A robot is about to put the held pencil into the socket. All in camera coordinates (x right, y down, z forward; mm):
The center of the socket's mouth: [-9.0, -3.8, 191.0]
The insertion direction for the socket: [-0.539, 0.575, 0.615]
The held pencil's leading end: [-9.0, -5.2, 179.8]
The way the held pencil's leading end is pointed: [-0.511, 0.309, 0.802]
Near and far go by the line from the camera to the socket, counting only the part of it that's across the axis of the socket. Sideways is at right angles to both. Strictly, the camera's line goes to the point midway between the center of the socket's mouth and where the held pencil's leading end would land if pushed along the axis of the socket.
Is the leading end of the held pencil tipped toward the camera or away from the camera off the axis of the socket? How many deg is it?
17 degrees away
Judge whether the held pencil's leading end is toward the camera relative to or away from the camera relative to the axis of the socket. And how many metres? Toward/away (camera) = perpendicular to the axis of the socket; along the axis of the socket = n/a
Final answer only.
0.008 m toward
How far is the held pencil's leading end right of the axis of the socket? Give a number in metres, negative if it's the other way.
-0.002
